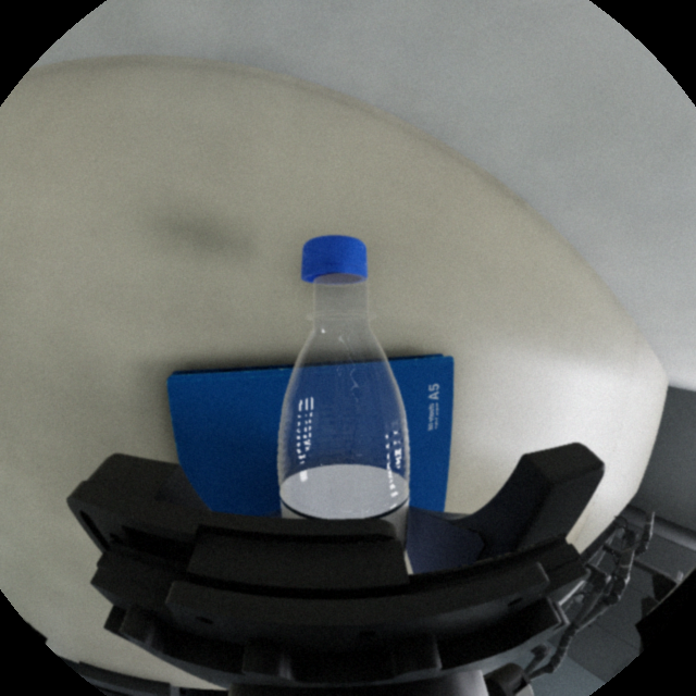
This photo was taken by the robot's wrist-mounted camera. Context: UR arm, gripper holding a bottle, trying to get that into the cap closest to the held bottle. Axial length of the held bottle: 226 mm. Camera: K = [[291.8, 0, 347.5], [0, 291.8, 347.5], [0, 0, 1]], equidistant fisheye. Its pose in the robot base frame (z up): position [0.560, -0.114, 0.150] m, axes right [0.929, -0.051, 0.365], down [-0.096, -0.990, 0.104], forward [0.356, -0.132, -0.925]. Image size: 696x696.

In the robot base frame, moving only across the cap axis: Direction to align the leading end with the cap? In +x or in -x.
-x
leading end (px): (340,280)

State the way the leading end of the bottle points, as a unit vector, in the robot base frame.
[0.09, 0.99, -0.14]

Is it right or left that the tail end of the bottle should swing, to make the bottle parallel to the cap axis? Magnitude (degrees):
left, 1°
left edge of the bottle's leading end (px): (313,281)

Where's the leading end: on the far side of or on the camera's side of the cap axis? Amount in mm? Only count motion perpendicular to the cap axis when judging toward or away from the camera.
Hard to tell from this view: somewhere between 9 mm to the camera's side and 3 mm to the far side. I'd look again from closer, or from another side.
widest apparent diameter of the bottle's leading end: 54 px
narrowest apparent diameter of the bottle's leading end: 14 px
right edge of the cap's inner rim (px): (362,279)

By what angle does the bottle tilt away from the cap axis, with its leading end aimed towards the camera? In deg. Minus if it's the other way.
-4

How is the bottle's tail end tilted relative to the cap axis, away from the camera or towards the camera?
towards
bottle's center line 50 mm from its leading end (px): (342,389)

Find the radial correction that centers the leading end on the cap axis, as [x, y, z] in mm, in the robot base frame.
[-1.9, -0.1, -3.8]

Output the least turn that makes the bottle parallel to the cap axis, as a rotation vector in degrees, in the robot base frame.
[4, 0, 1]
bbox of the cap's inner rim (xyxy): [306, 273, 361, 283]
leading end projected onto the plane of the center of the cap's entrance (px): (340,277)
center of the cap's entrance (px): (334,278)
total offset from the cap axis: 4 mm
